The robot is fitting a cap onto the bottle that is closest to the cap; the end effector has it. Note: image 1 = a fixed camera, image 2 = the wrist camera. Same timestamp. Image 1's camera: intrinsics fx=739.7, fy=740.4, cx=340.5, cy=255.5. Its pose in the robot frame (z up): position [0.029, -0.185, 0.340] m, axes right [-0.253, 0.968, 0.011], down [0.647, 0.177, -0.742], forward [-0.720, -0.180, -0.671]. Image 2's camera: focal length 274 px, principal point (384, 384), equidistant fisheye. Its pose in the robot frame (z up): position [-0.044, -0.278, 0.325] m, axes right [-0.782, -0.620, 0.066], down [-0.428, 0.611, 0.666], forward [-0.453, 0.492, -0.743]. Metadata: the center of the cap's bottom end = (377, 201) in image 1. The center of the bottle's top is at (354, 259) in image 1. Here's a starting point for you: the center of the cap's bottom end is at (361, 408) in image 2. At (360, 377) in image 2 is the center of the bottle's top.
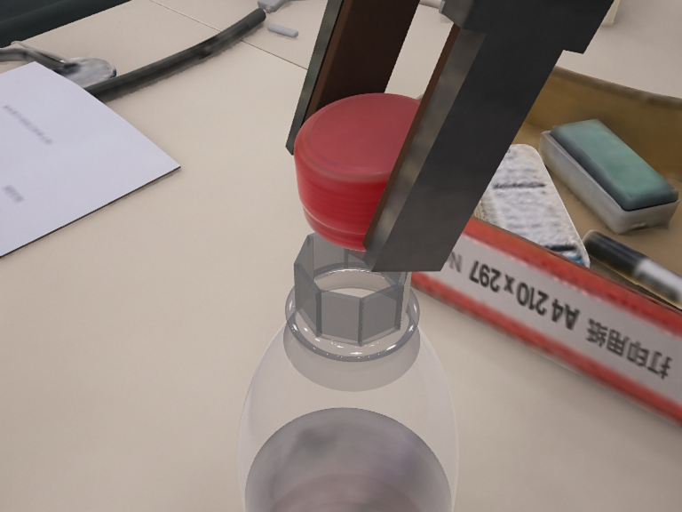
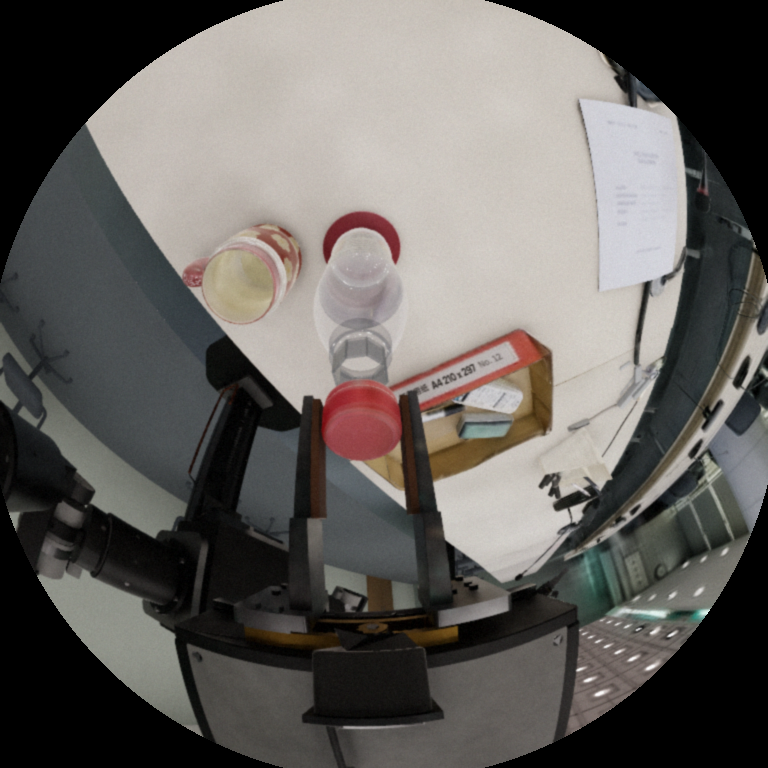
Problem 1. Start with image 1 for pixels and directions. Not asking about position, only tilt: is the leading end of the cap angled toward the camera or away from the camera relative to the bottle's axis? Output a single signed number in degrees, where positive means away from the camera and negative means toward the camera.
2

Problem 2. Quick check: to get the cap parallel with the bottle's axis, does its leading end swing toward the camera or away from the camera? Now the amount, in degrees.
Toward, 2°

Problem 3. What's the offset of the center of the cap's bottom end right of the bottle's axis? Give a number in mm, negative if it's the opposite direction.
4.4

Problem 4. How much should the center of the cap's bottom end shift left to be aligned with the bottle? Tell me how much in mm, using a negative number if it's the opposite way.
4.4

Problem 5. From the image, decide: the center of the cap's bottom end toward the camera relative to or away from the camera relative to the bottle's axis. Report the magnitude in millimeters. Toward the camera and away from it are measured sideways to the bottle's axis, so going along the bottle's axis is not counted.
Away, 2.2 mm

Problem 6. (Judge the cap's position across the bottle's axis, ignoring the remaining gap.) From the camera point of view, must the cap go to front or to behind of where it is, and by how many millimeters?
To front, 2.2 mm

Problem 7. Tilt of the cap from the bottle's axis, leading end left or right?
Right

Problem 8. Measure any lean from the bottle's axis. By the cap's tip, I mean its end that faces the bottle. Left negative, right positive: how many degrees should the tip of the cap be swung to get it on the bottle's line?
-6°
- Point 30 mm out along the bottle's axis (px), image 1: (357, 147)
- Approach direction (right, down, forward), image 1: [-0.01, 0.74, 0.67]
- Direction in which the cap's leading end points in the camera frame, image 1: [0.09, 0.72, 0.69]
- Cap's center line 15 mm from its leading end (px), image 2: (361, 433)
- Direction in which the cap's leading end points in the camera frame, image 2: [-0.08, -0.58, 0.81]
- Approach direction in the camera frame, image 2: [-0.07, -0.67, 0.74]
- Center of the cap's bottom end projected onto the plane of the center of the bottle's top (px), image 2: (361, 385)
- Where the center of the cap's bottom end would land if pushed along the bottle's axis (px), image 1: (374, 253)

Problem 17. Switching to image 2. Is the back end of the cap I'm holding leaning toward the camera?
Yes.

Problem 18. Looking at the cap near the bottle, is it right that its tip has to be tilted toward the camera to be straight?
Yes
